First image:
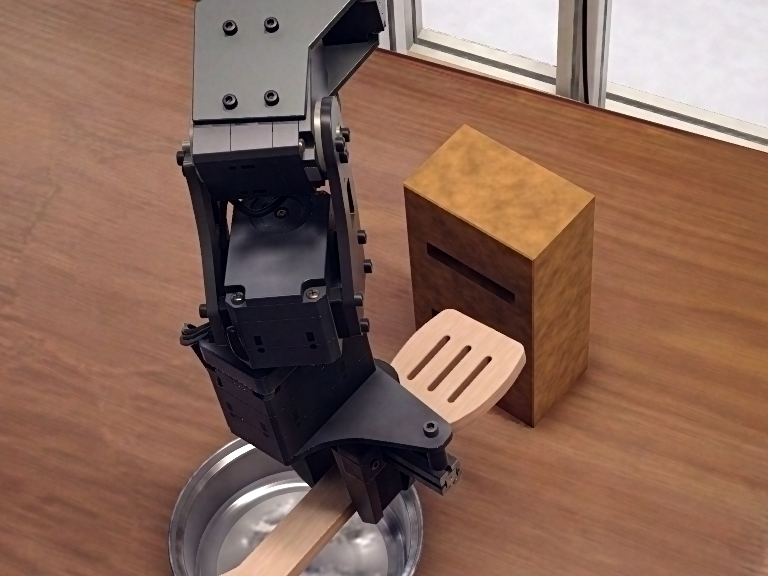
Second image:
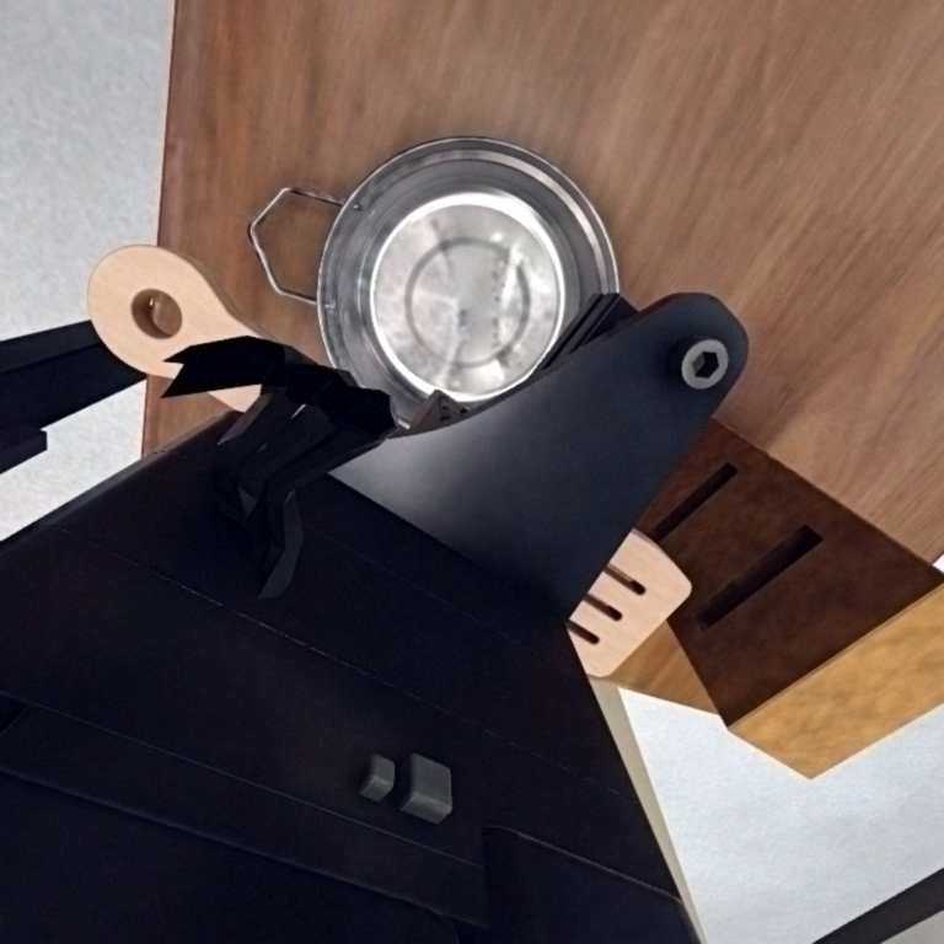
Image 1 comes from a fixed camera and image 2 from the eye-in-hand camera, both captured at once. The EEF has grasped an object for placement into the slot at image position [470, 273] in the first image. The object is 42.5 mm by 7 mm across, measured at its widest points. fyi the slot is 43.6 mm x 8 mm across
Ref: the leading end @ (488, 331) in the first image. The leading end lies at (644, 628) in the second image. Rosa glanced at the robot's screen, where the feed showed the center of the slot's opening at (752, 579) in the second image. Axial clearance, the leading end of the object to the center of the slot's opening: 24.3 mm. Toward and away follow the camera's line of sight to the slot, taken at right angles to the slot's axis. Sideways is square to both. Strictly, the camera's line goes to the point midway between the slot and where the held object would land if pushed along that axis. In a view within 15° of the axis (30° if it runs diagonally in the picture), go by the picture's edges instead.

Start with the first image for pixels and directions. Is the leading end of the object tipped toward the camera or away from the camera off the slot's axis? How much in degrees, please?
toward, 1.4°
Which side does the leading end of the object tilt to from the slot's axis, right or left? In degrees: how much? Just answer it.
left, 0.9°
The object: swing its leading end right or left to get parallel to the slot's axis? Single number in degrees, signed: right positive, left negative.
0.9
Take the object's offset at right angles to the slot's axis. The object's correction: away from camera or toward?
Away from the camera.
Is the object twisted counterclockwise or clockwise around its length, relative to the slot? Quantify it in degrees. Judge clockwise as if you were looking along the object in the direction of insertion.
counterclockwise, 6.6°
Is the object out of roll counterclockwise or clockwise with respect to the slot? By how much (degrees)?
counterclockwise, 6.6°
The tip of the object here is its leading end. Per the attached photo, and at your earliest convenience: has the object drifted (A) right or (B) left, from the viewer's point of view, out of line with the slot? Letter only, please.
A
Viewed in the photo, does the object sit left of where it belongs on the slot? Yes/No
No
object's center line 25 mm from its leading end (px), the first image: (447, 376)
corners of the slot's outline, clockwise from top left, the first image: (426, 241), (514, 294), (514, 306), (427, 254)
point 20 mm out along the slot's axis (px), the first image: (438, 306)
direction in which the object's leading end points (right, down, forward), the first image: [0.63, -0.65, 0.42]
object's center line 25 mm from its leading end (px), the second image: (580, 587)
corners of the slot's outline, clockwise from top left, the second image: (691, 613), (804, 523), (824, 539), (703, 632)
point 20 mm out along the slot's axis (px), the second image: (711, 547)
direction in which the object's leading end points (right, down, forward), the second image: [0.79, 0.55, 0.27]
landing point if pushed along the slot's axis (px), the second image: (698, 663)
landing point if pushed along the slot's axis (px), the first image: (528, 290)
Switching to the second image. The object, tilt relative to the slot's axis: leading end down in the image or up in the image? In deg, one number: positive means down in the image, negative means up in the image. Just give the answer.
0.3
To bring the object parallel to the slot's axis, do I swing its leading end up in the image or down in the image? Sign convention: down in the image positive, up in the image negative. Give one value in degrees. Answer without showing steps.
-0.3
